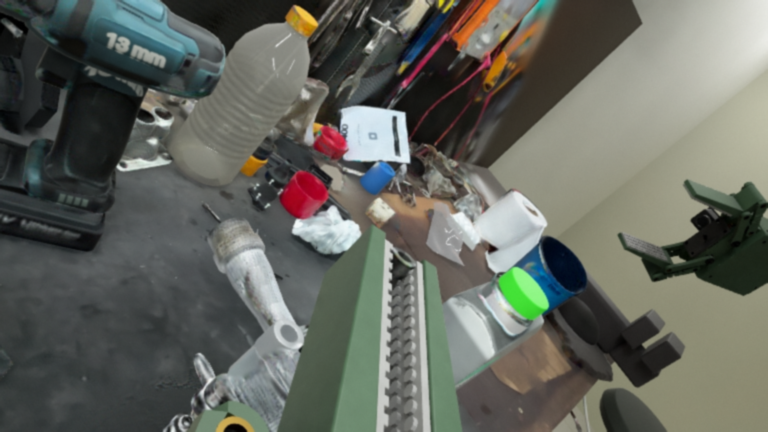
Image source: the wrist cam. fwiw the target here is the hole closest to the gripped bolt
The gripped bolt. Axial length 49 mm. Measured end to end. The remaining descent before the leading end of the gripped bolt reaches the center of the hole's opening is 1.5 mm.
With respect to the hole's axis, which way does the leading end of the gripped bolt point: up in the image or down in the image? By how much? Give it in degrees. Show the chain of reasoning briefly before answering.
Leading end at (304, 353)
30 mm back along its center line: (362, 297)
If it were straight, that would be at (364, 299)
The difference has a component of 2.1 px up in the image
At about 3.44 px/mm, that's 2.1 / 3.44 = 0.6 mm
Its rear end leans asin(0.6 / 30) = 1° that way, so its leading end points down in the image
=> down, 1 deg
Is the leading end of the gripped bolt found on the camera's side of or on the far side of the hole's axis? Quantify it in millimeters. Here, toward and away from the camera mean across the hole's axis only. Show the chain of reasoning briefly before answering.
Leading end at (304, 353), hole at (289, 333)
Gap along the axis ≈ 1.5 mm
Pushed straight in, it lands at (302, 356)
Its miss has a component of 6.3 px towards the camera
Scale that way ≈ 2.14 px/mm
Offset = 6.3 / 2.14 = 2.9 mm
=> camera's side, 2.9 mm
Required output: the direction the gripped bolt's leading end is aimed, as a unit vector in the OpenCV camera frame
[-0.63, 0.66, 0.42]
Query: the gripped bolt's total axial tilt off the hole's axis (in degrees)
1 deg
